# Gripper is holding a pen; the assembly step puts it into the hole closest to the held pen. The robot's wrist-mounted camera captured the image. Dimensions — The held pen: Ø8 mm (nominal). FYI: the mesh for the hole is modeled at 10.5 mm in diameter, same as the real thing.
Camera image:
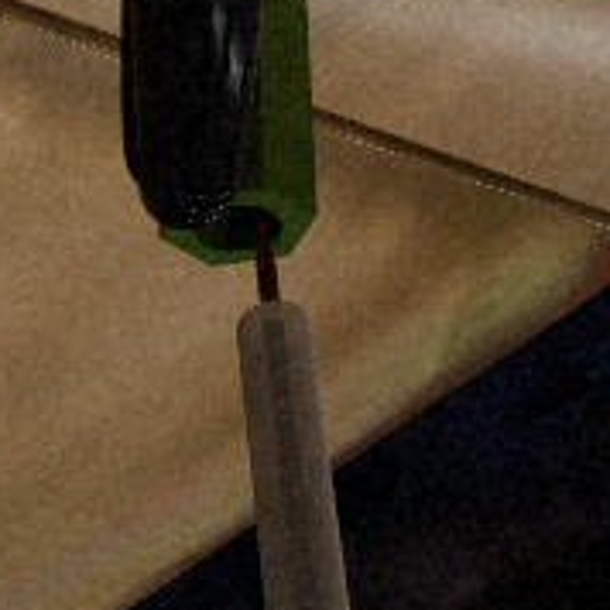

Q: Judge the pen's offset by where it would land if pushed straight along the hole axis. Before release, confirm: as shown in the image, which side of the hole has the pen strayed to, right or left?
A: Right

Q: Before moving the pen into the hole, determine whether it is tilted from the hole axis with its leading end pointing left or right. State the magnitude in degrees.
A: 3° left

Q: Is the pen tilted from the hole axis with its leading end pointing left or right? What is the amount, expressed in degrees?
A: 3° left

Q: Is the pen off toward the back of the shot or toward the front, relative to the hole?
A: Toward the front

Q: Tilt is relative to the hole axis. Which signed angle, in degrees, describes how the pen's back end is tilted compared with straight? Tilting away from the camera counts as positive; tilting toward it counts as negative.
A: -16°

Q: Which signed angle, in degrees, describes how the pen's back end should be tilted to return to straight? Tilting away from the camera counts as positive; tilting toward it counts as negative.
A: +16°
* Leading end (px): (261, 224)
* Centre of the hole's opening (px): (237, 228)
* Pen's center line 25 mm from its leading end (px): (280, 388)
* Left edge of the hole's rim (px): (192, 231)
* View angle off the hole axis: 60°
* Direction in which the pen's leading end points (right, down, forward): [0.00, -0.78, 0.63]
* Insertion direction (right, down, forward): [0.02, -0.92, 0.39]
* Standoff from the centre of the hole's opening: 3.0 mm
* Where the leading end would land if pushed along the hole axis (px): (260, 202)
